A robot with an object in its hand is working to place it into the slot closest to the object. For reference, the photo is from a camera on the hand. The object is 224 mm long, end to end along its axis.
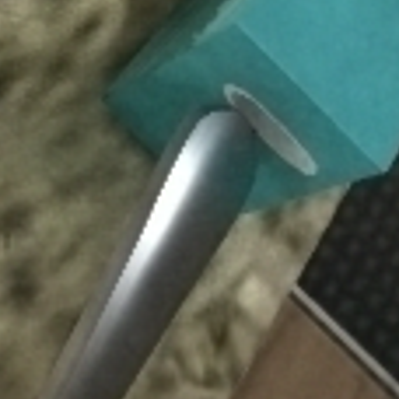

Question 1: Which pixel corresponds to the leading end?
(239, 114)
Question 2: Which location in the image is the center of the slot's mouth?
(269, 129)
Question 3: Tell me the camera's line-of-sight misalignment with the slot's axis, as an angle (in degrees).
62°
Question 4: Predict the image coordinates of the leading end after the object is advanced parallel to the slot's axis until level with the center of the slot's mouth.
(243, 110)
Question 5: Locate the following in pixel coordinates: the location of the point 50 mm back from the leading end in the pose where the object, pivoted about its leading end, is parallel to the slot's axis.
(88, 331)
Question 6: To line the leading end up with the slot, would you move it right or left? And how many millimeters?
Right, 7 mm
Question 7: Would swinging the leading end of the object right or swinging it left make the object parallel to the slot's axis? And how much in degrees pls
Right, 4°
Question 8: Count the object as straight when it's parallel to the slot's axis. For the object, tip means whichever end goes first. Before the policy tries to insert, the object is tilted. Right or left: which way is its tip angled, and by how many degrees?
Left, 4 degrees
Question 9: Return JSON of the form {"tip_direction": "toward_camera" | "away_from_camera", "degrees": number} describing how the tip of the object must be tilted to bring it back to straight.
{"tip_direction": "toward_camera", "degrees": 13}
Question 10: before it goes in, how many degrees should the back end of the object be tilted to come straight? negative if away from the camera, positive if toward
-13°
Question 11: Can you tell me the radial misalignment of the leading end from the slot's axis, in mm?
7 mm
